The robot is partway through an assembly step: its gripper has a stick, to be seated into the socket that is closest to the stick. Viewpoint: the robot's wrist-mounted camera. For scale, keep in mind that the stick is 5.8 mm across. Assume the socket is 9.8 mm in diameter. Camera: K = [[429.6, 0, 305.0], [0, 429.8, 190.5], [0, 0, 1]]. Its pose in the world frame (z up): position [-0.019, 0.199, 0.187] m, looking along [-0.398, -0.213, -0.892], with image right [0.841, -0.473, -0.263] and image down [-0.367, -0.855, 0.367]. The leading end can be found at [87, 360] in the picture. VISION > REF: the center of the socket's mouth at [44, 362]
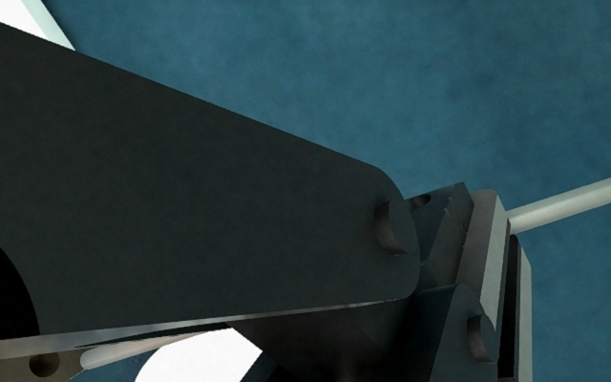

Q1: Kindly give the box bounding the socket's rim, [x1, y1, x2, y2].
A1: [29, 347, 59, 377]
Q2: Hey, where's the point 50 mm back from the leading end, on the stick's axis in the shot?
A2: [200, 323]
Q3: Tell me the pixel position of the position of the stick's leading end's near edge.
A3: [79, 365]
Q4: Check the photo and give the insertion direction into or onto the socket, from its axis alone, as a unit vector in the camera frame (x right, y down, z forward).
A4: [-0.77, 0.48, 0.42]
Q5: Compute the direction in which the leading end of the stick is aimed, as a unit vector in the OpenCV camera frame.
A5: [-0.84, 0.37, 0.41]
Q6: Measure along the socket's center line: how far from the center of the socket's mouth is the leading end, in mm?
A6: 14.1 mm
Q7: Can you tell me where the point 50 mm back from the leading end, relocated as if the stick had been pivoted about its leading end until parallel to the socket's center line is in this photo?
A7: [187, 304]
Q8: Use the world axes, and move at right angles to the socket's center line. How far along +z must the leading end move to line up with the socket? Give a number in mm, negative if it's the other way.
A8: 2.0
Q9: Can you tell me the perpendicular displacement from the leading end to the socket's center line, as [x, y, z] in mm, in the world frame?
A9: [-0.9, 7.1, 2.0]
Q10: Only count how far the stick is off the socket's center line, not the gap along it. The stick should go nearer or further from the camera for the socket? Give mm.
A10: Nearer, 3.7 mm.
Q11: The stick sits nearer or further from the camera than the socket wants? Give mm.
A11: Further, 3.7 mm.
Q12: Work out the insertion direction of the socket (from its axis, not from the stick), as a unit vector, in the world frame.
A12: [-0.99, -0.13, 0.00]
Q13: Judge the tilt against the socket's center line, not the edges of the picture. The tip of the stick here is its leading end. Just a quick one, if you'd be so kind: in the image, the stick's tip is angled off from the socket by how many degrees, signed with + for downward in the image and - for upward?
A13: -7.3°
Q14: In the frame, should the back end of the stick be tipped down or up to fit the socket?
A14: up
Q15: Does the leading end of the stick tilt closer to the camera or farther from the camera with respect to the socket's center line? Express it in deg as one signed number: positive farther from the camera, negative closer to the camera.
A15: -1.2
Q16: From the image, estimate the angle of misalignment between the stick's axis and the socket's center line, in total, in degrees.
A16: 7.4°
